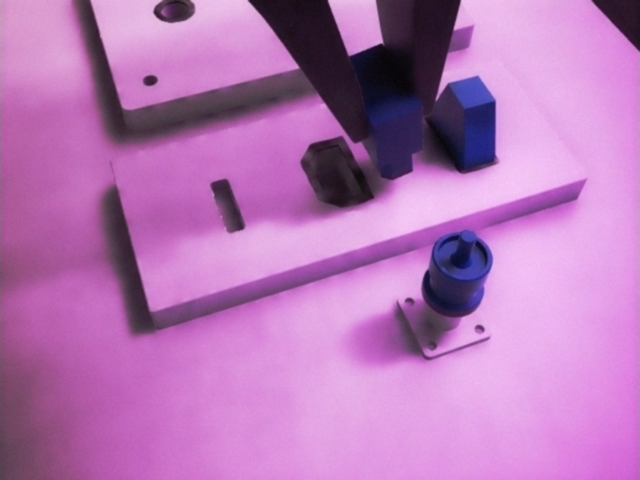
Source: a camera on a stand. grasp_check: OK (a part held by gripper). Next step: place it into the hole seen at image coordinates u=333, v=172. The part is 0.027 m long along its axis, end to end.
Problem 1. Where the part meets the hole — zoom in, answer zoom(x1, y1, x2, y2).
zoom(300, 20, 510, 230)
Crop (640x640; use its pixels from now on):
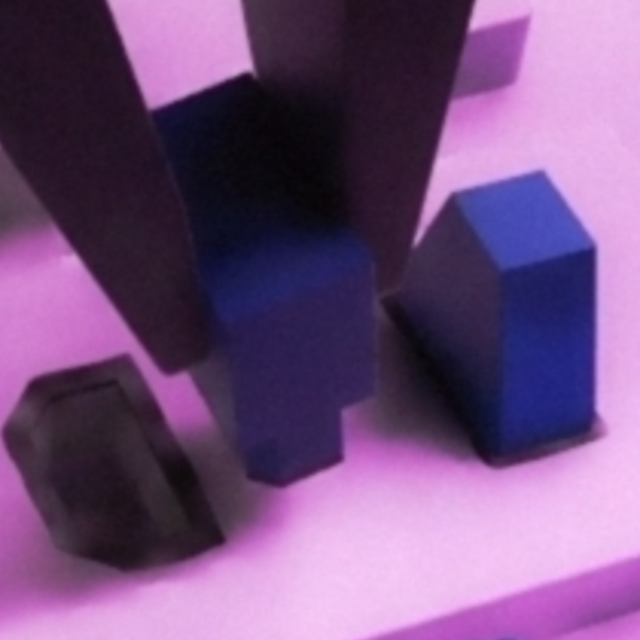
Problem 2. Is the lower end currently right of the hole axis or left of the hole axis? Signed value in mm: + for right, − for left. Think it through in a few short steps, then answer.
Lower end at (259, 407), hole at (103, 465)
Gap along the axis ≈ 5.7 mm
Pushed straight in, it lands at (254, 451)
Its miss has a component of 149.5 px right
Scale that way ≈ 11.67 px/mm
Offset = 149.5 / 11.67 = 12.8 mm
So: 12.8
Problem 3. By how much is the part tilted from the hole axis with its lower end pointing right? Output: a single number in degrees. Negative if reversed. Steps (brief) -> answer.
Lower end at (259, 407)
20 mm back along its center line: (243, 251)
If it were straight, that would be at (279, 230)
The difference has a component of 35.0 px left
At about 13.19 px/mm, that's 35.0 / 13.19 = 2.7 mm
Its rear end leans asin(2.7 / 20) = 8° that way, so its lower end points right
So: 8
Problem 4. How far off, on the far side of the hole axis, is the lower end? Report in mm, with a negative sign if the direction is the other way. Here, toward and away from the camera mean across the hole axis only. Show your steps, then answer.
Lower end at (259, 407), hole at (103, 465)
Gap along the axis ≈ 5.7 mm
Pushed straight in, it lands at (254, 451)
Its miss has a component of 24.6 px away from the camera
Scale that way ≈ 8.87 px/mm
Offset = 24.6 / 8.87 = 2.8 mm
So: 2.8
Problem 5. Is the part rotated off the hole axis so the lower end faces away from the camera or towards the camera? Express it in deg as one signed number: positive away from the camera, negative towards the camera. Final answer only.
7
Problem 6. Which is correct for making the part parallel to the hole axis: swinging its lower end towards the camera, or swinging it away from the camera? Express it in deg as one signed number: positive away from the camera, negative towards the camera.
-7
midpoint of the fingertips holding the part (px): (271, 299)
